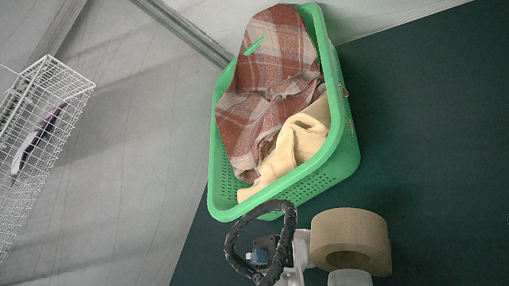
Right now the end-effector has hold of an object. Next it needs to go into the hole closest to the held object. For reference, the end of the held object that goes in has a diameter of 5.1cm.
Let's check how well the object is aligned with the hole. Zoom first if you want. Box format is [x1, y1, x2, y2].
[310, 186, 410, 286]
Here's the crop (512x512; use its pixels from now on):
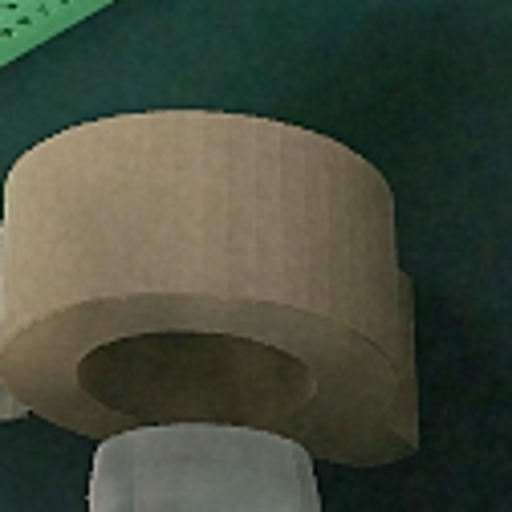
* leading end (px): (202, 457)
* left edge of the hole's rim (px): (75, 374)
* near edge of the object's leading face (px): (202, 424)
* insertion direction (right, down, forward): [0.12, -0.81, 0.58]
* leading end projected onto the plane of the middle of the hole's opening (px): (202, 375)
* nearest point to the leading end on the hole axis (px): (194, 462)
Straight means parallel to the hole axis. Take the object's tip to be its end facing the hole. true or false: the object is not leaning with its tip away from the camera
true
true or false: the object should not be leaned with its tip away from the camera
false
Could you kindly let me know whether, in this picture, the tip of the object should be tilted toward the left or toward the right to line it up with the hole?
The tip should be tilted toward the right.
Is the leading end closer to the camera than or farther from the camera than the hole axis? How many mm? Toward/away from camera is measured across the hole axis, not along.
Hard to tell from this view: somewhere between 7 mm closer and 3 mm farther. A closer look or another angle would help.
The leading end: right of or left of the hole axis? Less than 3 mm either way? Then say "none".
none
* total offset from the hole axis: 4 mm
